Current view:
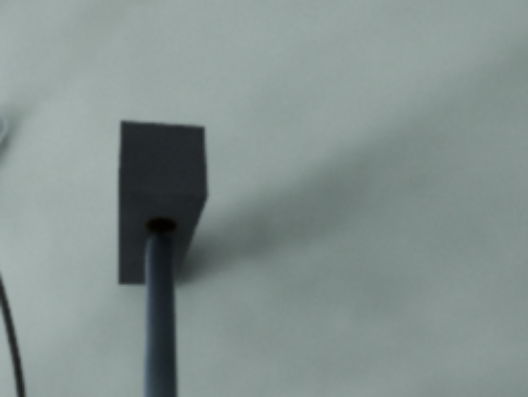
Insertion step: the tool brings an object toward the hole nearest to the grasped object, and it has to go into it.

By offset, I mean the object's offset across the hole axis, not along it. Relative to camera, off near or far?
Far
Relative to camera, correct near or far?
Near
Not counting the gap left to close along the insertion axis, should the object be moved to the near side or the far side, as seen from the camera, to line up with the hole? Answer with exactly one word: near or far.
near
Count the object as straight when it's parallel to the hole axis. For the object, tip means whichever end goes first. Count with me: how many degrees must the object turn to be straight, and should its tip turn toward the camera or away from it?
13 degrees, toward the camera.
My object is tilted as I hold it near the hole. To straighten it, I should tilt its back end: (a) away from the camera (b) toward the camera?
a
